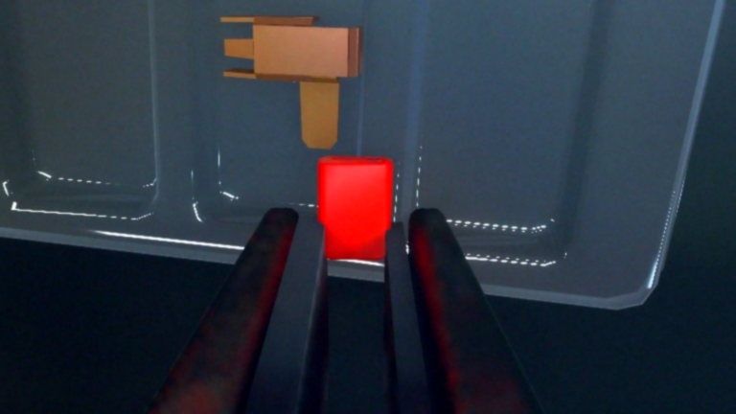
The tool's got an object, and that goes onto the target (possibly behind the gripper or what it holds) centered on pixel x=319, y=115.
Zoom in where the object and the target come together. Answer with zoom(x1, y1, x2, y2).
zoom(200, 0, 580, 380)
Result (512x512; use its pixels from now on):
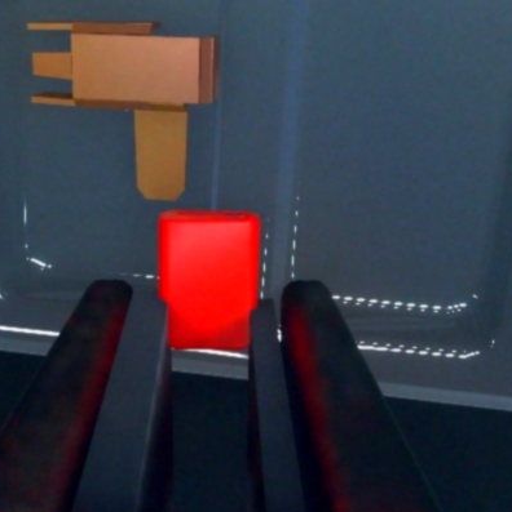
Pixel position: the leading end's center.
(208, 272)
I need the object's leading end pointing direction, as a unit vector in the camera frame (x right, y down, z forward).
[0.00, -0.30, 0.95]
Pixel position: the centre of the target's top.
(160, 156)
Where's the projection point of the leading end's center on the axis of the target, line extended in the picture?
(150, 165)
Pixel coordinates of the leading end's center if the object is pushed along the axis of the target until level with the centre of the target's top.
(215, 257)
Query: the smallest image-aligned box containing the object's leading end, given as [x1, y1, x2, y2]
[161, 207, 258, 334]
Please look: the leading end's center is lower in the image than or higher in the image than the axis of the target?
Lower
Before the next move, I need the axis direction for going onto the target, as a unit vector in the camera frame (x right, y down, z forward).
[0.14, -0.32, 0.94]
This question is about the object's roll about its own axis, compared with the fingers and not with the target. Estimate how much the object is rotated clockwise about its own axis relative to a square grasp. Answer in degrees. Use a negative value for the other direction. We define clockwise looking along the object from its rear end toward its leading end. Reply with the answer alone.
1
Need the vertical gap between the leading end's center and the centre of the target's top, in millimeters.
4.0 mm
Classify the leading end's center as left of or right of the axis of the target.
Right
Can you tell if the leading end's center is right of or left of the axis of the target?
Right
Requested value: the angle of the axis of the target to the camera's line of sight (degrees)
16°
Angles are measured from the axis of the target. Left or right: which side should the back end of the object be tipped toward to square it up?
Left
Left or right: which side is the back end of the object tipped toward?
Right
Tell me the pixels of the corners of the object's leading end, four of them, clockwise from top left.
(161, 207), (258, 209), (254, 334), (161, 332)
